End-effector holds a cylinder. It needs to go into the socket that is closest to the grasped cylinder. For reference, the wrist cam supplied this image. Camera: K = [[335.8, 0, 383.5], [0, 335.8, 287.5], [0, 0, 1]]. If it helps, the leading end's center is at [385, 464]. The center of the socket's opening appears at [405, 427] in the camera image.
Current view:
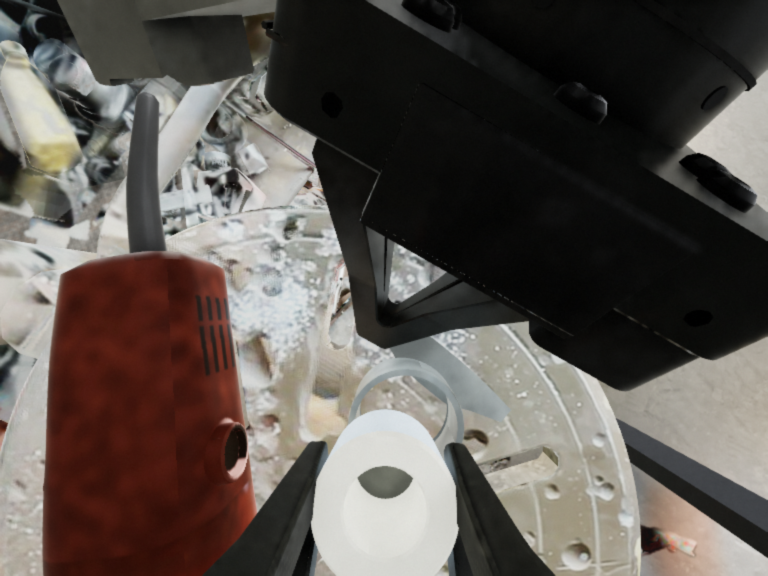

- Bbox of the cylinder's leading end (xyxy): [332, 409, 438, 523]
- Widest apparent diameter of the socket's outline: 105 px
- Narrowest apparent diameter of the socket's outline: 102 px
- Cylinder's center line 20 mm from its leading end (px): [385, 490]
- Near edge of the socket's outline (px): [404, 375]
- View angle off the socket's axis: 21.0°
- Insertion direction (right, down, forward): [0.02, 0.03, 1.00]
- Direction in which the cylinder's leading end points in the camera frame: [0.01, 0.18, 0.98]
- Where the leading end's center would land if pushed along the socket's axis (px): [385, 456]
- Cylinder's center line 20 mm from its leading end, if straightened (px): [383, 502]
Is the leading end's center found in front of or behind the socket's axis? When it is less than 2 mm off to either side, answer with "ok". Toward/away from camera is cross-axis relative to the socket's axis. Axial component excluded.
Behind
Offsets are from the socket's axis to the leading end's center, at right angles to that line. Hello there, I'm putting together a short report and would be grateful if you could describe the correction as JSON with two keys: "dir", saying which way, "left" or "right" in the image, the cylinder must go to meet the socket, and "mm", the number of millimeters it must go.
{"dir": "right", "mm": 7}
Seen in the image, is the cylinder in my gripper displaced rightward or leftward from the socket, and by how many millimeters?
Leftward, 7 mm
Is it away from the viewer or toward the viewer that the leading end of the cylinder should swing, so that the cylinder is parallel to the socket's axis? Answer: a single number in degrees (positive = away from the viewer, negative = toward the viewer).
-8.7
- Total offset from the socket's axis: 12 mm
